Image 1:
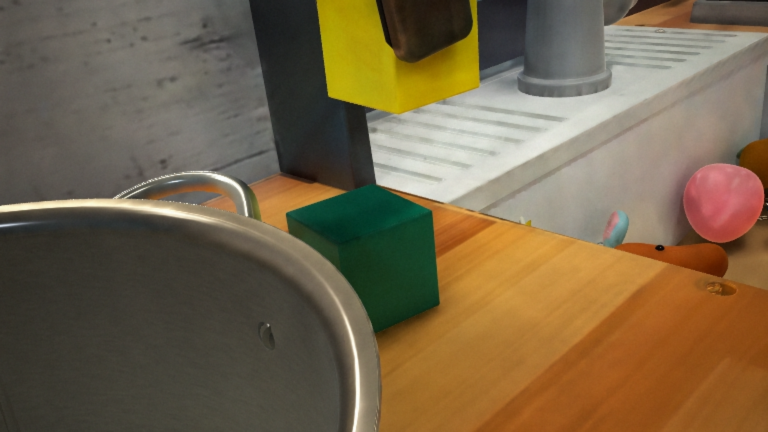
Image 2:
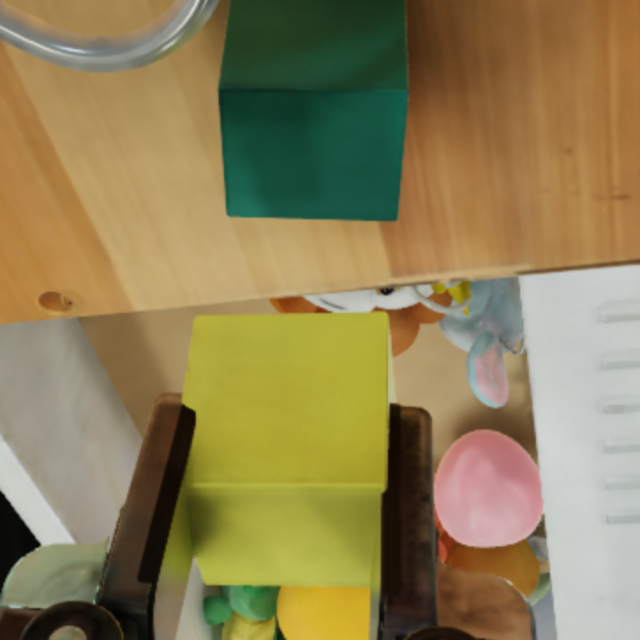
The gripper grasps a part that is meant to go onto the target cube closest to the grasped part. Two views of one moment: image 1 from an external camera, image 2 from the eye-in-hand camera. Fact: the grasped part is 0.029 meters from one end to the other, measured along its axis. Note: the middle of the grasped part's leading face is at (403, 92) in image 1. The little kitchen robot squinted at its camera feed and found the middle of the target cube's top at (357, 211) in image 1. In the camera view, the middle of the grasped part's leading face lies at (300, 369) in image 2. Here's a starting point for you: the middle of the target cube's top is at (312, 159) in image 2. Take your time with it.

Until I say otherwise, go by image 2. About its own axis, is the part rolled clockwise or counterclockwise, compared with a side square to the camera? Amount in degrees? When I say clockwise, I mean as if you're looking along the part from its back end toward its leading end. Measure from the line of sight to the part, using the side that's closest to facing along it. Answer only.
counterclockwise, 9 deg

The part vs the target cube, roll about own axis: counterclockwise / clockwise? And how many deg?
counterclockwise, 6 deg

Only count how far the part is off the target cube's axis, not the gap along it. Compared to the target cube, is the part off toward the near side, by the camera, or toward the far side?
Toward the far side, 17.9 mm.

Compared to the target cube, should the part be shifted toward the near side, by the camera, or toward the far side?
Toward the near side, 17.9 mm.

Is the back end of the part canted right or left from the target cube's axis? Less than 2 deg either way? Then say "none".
none

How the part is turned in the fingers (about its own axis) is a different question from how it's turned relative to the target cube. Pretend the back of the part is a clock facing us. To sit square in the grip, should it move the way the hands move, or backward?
It should move the way the hands move, 7°.

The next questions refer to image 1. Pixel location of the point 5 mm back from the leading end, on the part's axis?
(401, 74)

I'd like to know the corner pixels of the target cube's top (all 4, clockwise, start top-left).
(283, 212), (372, 182), (434, 209), (338, 245)

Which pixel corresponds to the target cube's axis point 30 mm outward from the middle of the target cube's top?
(343, 102)

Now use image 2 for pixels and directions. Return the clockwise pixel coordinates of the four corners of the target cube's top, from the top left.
(216, 86), (410, 91), (398, 224), (225, 219)

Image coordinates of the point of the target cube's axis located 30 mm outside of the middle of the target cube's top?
(304, 303)

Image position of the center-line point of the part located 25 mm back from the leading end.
(290, 513)

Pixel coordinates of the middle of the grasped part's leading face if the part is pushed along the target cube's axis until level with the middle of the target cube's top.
(307, 234)

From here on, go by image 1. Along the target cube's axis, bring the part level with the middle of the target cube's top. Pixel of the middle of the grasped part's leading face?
(412, 192)

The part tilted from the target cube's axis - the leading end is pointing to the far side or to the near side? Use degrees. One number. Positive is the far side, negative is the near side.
1
